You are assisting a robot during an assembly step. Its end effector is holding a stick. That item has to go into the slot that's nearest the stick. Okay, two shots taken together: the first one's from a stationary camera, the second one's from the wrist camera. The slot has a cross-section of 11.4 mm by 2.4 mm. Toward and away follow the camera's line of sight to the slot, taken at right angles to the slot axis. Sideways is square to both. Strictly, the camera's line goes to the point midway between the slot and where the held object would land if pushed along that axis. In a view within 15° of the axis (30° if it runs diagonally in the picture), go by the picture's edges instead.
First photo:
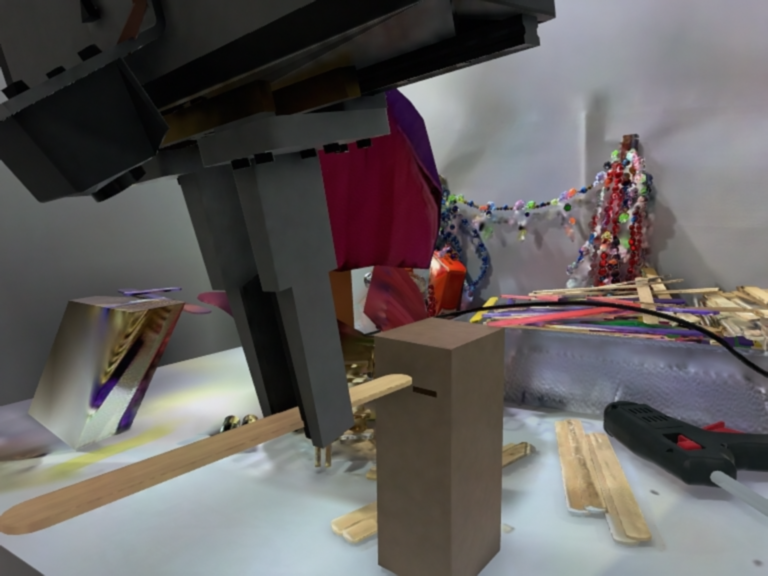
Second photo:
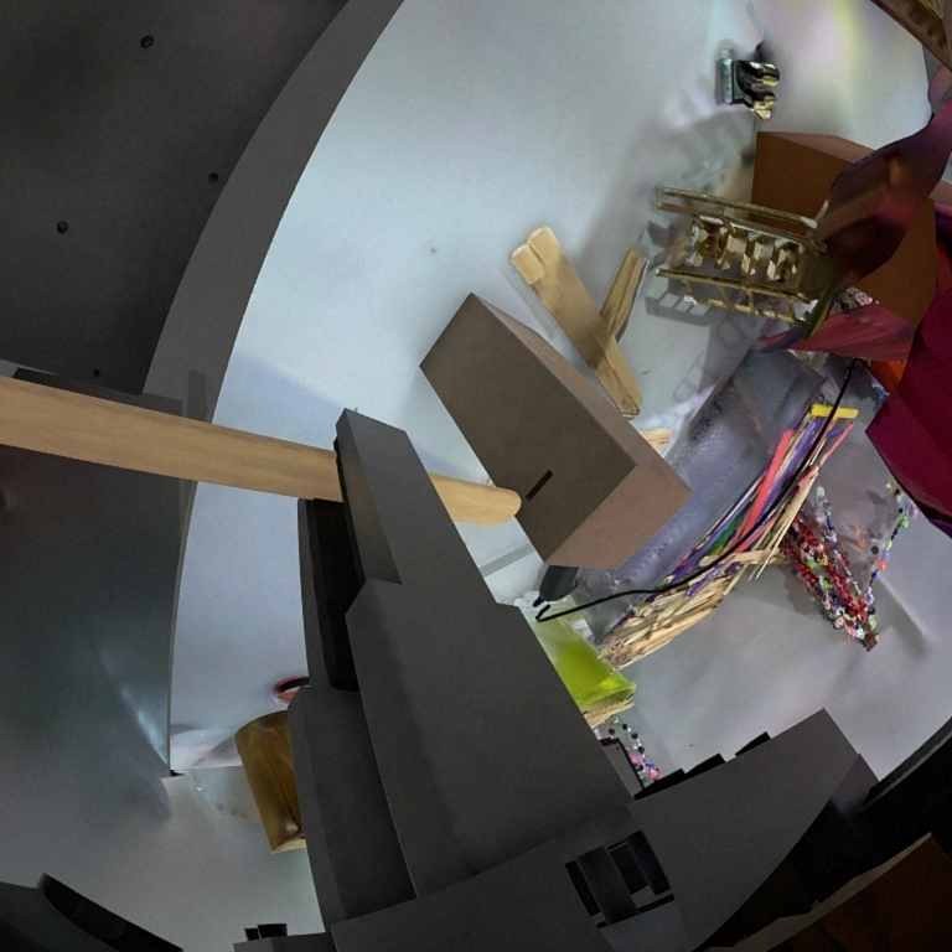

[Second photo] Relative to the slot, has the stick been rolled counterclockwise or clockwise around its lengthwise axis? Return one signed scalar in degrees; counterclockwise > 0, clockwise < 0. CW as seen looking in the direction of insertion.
+2
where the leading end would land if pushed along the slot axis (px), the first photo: [430, 366]
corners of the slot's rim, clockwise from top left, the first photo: [412, 385], [436, 391], [436, 397], [412, 391]
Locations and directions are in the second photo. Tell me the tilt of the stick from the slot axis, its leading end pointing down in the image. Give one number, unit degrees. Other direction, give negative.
-1
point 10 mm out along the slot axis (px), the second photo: [516, 479]
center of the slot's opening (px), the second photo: [538, 485]
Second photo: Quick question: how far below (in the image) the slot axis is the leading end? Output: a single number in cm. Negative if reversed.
+0.83
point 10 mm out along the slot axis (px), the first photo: [409, 399]
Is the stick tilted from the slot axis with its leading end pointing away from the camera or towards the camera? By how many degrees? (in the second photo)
away, 2°
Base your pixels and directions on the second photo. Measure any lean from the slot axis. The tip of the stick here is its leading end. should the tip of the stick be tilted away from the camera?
no
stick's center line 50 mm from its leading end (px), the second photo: [345, 480]
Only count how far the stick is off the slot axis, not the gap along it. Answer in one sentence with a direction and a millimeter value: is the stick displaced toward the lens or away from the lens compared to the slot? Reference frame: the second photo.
It is displaced 7.3 mm toward the lens.
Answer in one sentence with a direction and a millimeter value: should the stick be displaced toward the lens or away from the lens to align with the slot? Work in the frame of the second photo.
It should be displaced 7.3 mm away from the lens.
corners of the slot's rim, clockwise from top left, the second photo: [549, 469], [553, 474], [528, 502], [525, 496]
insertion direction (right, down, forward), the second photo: [0.71, 0.19, 0.68]
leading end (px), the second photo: [515, 510]
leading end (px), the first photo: [405, 377]
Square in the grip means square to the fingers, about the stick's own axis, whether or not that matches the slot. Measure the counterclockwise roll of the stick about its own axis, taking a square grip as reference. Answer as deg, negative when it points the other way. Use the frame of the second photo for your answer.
-3
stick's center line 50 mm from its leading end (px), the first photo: [303, 414]
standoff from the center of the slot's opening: 1.58 cm
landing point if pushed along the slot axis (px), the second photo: [551, 518]
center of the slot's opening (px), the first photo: [424, 391]
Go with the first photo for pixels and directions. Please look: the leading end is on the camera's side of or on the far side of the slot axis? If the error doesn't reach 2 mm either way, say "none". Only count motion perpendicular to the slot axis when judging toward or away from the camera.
camera's side
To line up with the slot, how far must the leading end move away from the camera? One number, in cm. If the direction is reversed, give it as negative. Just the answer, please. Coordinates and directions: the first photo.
+0.78
